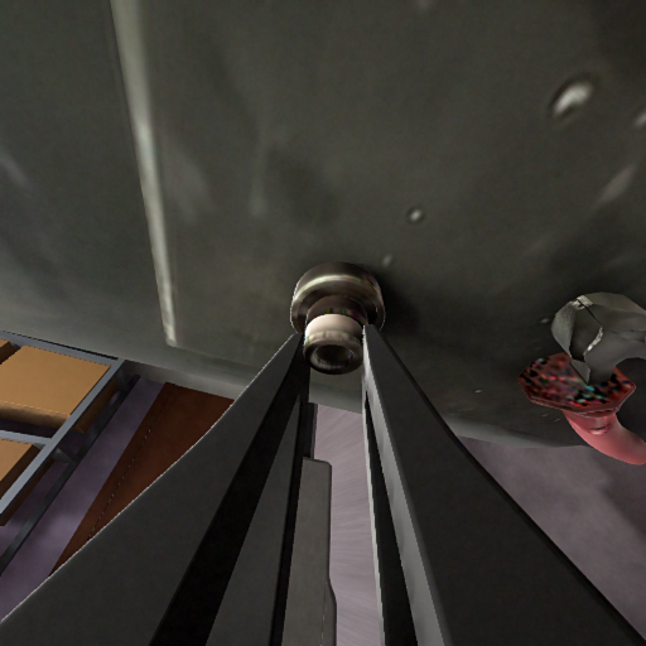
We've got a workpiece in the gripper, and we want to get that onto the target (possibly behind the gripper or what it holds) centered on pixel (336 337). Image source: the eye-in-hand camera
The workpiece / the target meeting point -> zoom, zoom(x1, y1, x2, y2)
zoom(250, 250, 380, 380)
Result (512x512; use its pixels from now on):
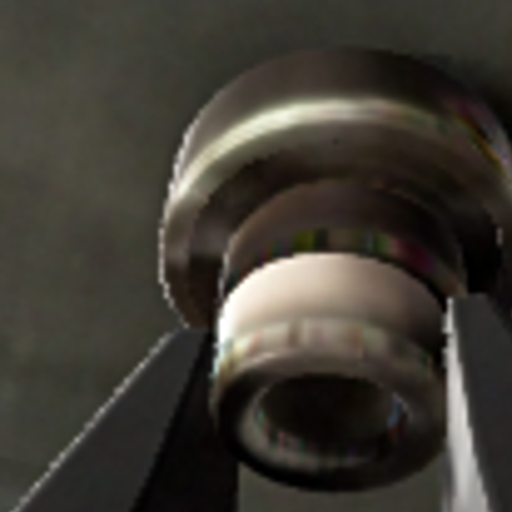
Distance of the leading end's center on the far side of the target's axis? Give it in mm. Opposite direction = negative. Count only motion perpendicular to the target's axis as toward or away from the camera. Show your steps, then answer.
Leading end at [334, 328], target at [341, 346]
Gap along the axis ≈ 0.9 mm
Pushed straight on, it lands at [334, 319]
Its miss has a component of 27.4 px to the near side
Scale that way ≈ 9.27 px/mm
Offset = 27.4 / 9.27 = 3.0 mm
Final answer: -3.0
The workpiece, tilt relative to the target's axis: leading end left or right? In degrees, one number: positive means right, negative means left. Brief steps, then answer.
Leading end at [334, 328]
10 mm back along its center line: [328, 445]
If it were straight, that would be at [331, 445]
The difference has a component of 2.7 px left
At about 15.88 px/mm, that's 2.7 / 15.88 = 0.2 mm
Its back end leans asin(0.2 / 10) = 1° that way, so its leading end points right
Final answer: +1
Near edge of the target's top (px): [344, 251]
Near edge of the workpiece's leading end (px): [336, 244]
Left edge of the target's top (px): [212, 343]
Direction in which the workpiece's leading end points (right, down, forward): [0.07, -0.70, 0.71]
